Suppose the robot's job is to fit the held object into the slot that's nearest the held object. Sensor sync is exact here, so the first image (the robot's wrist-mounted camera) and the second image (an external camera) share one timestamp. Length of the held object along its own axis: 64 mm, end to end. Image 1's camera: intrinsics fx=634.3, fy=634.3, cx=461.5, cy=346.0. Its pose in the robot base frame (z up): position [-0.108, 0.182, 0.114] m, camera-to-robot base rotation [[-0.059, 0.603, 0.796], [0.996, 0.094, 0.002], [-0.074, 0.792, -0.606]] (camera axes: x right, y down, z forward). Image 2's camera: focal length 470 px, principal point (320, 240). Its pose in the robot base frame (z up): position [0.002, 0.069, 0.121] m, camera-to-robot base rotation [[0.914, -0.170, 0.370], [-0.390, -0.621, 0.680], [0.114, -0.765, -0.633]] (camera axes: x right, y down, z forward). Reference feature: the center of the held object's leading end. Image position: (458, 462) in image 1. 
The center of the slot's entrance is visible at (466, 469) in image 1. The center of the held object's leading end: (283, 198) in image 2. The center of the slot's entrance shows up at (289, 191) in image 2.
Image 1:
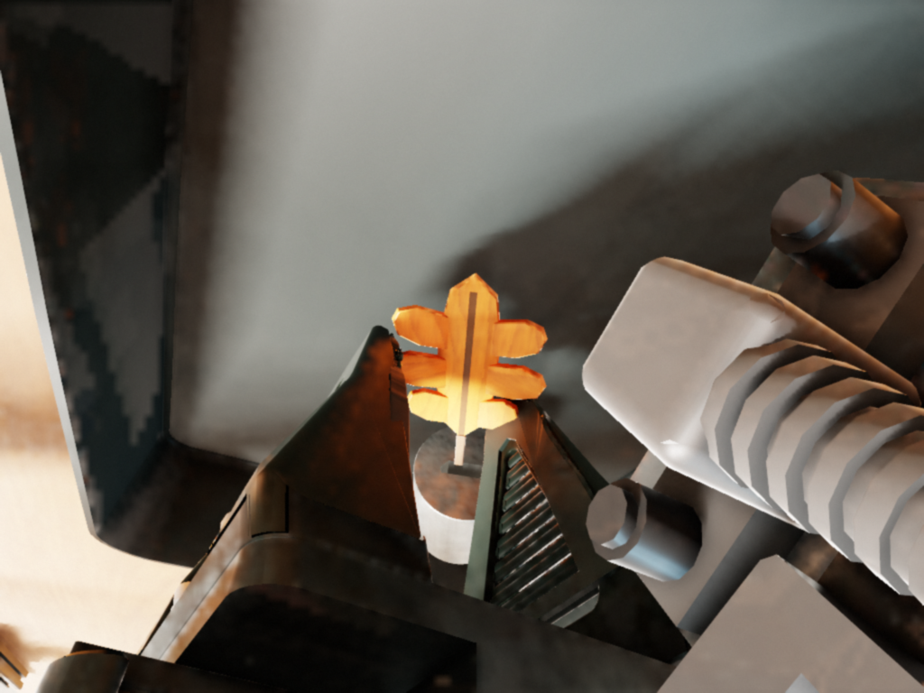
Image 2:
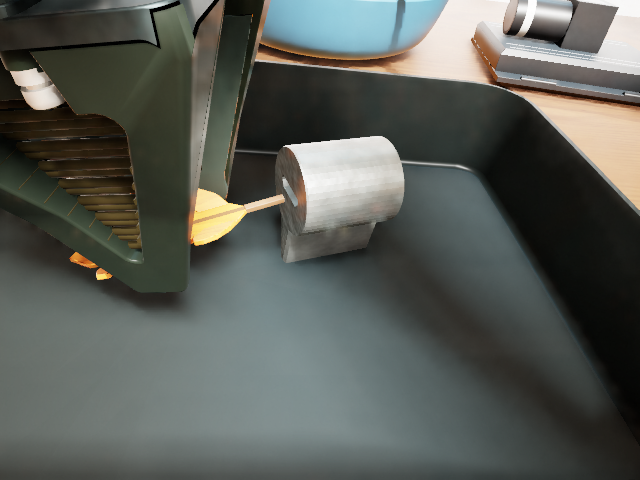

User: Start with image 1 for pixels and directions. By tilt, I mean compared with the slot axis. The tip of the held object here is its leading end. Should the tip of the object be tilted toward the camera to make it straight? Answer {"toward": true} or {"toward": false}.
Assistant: {"toward": false}
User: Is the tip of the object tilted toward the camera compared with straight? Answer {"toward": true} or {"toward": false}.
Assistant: {"toward": true}
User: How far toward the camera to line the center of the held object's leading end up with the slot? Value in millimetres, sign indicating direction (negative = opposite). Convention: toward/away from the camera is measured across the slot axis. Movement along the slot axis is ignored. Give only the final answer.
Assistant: 0.3
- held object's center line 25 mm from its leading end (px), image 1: (464, 402)
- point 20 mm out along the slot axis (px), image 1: (471, 434)
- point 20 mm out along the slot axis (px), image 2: (229, 200)
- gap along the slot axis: 2.9 mm
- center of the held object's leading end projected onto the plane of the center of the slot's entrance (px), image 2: (292, 196)
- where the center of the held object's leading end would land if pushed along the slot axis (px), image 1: (458, 467)
